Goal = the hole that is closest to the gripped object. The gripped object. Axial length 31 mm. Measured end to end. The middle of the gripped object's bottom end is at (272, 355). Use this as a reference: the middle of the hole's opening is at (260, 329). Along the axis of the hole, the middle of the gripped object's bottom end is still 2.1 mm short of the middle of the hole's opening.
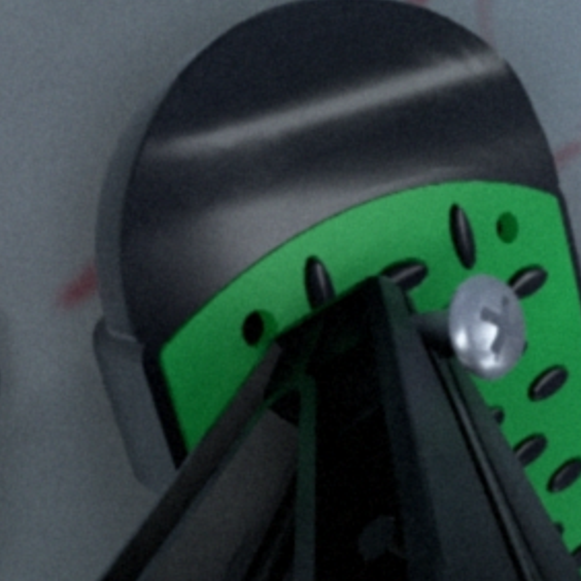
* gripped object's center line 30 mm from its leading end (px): (492, 326)
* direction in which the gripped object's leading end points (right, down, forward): [-0.57, 0.30, 0.76]
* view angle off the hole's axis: 28°
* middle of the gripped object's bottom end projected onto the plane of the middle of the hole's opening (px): (263, 353)
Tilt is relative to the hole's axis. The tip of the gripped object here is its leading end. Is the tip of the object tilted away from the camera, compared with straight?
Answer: No
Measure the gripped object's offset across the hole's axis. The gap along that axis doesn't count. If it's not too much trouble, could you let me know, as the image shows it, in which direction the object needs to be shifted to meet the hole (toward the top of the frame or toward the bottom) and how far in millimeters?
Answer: Toward the top of the frame, 2.4 mm
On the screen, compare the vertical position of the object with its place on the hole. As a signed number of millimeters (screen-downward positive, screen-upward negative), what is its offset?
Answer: +2.4 mm
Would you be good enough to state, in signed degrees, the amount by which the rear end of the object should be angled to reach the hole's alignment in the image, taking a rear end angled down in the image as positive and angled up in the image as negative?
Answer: +9°
